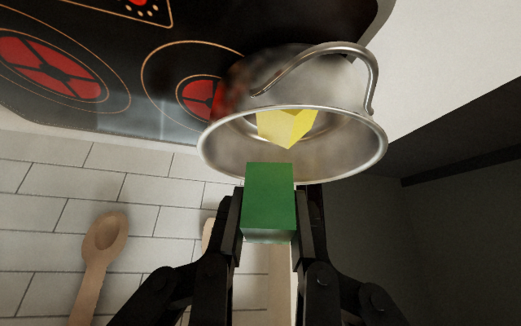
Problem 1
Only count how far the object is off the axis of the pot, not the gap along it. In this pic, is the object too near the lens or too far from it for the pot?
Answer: Too near

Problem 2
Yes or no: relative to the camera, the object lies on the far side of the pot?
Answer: No

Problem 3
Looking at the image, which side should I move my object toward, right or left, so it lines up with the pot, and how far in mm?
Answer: Right, 11.2 mm

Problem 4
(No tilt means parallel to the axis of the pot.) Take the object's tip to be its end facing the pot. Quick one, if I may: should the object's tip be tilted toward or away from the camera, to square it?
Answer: Toward

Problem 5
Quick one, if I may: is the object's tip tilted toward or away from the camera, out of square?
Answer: Away

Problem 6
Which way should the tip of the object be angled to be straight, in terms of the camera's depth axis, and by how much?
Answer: Toward the camera, 11°
